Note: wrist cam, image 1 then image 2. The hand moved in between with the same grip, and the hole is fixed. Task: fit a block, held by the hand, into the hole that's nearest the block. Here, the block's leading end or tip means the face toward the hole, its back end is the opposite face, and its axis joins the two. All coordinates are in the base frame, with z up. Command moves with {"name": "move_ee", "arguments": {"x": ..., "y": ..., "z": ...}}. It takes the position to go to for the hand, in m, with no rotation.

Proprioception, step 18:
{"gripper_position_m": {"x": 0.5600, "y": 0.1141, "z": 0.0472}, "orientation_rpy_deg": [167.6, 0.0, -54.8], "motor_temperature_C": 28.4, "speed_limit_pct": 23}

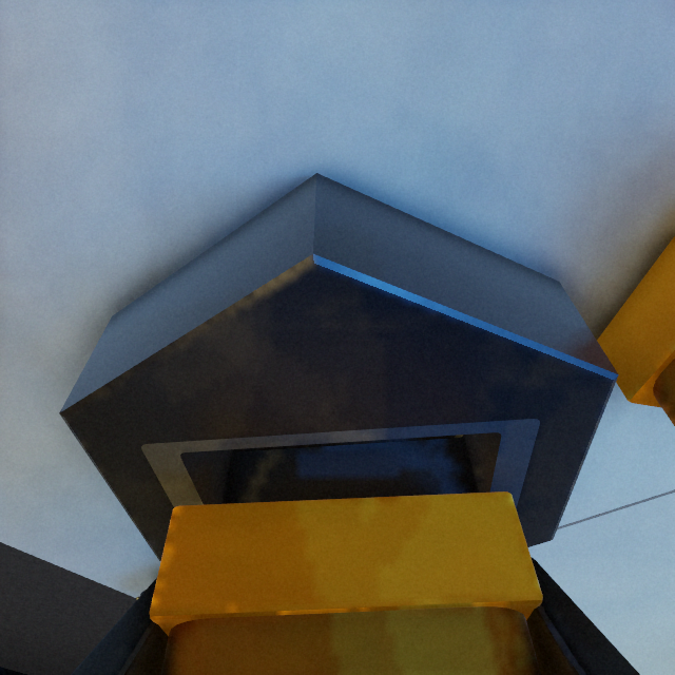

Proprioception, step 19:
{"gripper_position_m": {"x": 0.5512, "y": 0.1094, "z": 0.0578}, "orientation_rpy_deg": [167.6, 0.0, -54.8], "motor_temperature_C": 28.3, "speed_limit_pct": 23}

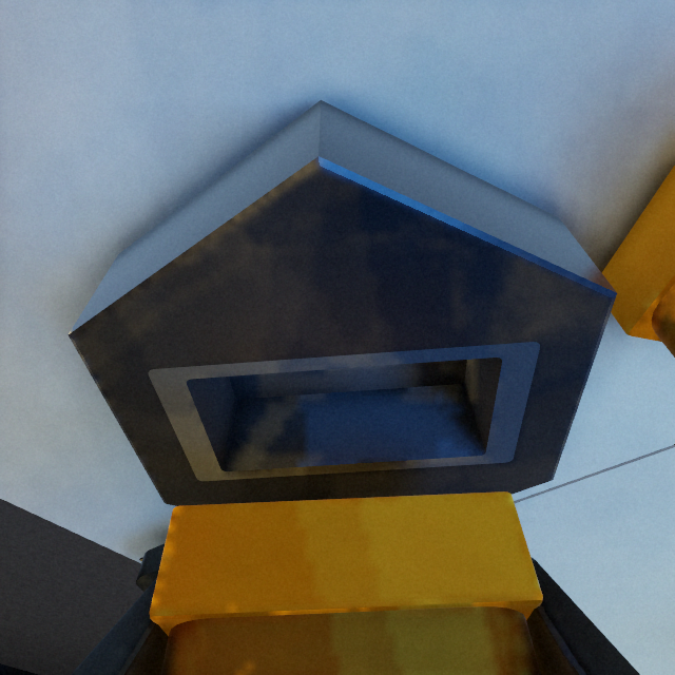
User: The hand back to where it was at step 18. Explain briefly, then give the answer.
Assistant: Now at {"x": 0.5512, "y": 0.1094, "z": 0.0578}
Move by {"x": 0.0088, "y": 0.0047, "z": -0.0106}
x: 0.5512 + 0.0088 = 0.5600
y: 0.1094 + 0.0047 = 0.1141
z: 0.0578 - 0.0106 = 0.0472
Answer: {"name": "move_ee", "arguments": {"x": 0.5600, "y": 0.1141, "z": 0.0472}}
